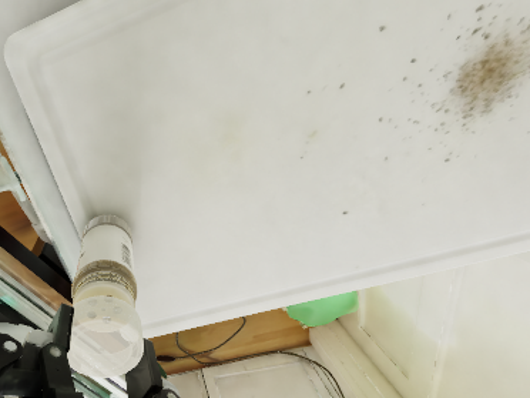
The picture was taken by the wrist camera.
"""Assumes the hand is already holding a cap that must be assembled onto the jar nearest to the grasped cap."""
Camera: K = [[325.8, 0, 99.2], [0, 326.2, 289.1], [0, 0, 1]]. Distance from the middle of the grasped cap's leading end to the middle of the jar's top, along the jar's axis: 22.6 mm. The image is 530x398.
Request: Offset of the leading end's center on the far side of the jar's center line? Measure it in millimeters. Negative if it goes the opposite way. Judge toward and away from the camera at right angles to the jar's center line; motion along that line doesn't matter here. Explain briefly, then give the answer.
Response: Leading end at (102, 327), jar at (103, 309)
Gap along the axis ≈ 22.6 mm
Pushed straight on, it lands at (103, 303)
Its miss has a component of 6.4 px nearer to the camera
Scale that way ≈ 1.27 px/mm
Offset = 6.4 / 1.27 = 5.0 mm
Answer: -5.0
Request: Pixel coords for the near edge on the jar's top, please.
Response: (104, 283)
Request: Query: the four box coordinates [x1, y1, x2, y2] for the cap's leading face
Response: [63, 295, 141, 355]
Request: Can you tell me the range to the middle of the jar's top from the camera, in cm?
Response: 20.6 cm
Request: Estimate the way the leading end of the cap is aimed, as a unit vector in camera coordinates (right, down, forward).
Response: [0.03, -0.56, 0.83]
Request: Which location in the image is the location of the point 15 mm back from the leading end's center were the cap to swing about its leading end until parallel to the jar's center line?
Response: (101, 346)
